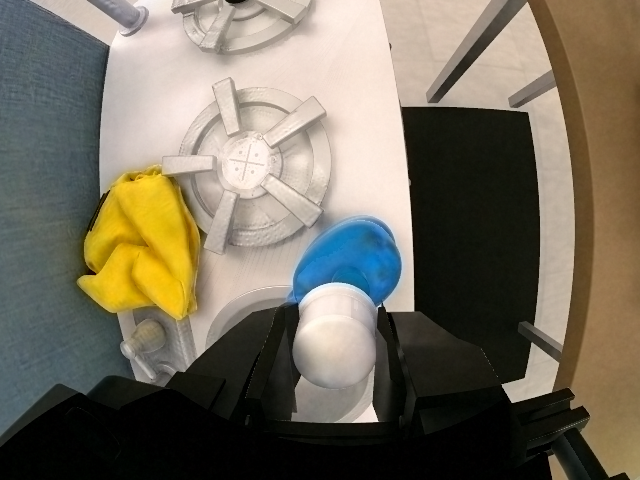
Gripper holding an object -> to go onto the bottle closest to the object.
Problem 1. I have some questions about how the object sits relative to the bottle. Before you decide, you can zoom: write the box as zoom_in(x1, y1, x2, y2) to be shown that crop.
zoom_in(270, 230, 420, 380)
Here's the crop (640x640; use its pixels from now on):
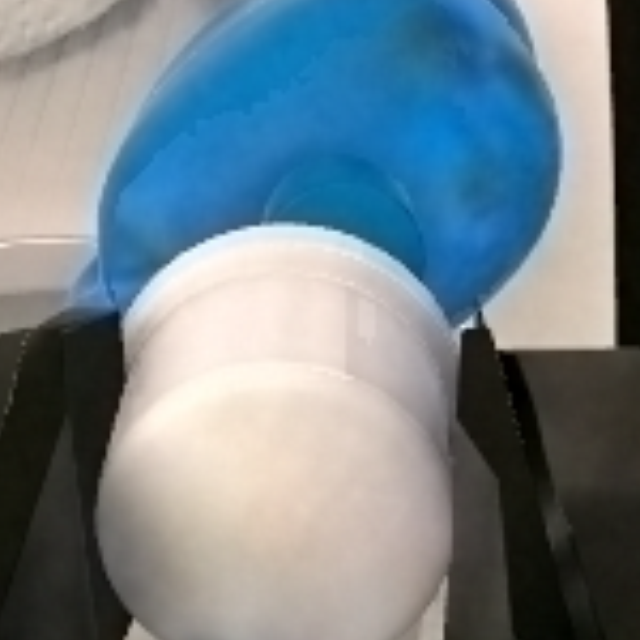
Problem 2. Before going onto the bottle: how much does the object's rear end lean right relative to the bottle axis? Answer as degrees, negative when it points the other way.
0
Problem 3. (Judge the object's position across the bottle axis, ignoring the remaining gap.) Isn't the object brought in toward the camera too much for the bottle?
No
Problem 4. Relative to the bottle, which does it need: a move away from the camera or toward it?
toward
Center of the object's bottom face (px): (285, 393)
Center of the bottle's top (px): (341, 263)
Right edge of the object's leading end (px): (461, 391)
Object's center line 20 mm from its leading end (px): (277, 510)
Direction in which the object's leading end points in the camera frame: [0.08, -0.06, 0.99]
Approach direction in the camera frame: [0.08, -0.10, 0.99]
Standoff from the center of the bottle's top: 26 mm
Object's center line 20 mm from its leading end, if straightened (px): (276, 522)
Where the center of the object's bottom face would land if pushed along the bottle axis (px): (291, 289)
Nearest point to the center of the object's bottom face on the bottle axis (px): (348, 361)
